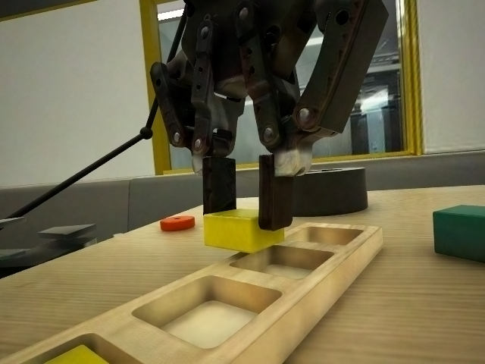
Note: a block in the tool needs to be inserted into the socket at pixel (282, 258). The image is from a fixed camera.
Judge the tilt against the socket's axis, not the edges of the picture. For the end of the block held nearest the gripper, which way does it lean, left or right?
right
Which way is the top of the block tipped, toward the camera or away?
away
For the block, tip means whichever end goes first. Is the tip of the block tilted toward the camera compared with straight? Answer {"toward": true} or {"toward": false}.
{"toward": true}
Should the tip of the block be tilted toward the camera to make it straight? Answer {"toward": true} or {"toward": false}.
{"toward": false}
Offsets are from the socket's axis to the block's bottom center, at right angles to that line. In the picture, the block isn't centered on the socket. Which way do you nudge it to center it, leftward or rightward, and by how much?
Rightward, 19 mm
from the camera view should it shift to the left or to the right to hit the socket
to the right
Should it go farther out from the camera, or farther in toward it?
Farther in toward the camera, 14 mm.
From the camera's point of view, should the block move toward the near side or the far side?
Toward the near side.
